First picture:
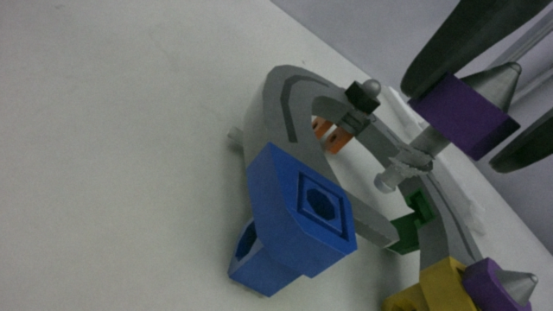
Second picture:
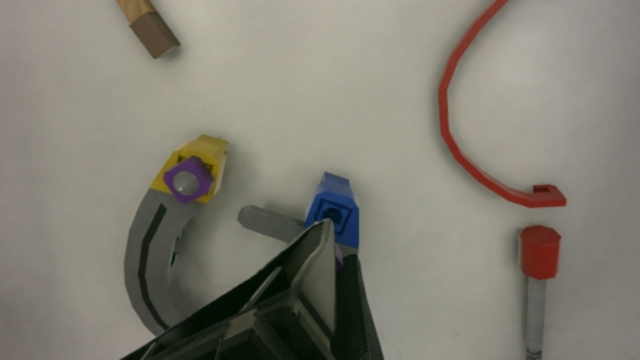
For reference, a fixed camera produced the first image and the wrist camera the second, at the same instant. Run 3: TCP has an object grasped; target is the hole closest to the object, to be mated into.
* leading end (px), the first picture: [379, 187]
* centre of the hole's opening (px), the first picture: [322, 202]
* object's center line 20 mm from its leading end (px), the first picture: [433, 139]
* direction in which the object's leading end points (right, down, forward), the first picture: [-0.55, 0.70, 0.46]
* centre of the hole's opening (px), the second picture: [331, 217]
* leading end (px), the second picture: [317, 225]
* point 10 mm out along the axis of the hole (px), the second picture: [331, 225]
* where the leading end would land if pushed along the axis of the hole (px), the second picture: [318, 212]
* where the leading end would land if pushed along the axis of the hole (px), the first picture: [342, 216]
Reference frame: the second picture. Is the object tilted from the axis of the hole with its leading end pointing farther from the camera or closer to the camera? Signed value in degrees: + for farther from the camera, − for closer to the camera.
-4
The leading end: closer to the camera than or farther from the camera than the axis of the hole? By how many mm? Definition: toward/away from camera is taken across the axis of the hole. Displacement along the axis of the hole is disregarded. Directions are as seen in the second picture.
3.5 mm closer
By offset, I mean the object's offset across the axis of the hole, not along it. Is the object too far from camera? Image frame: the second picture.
No
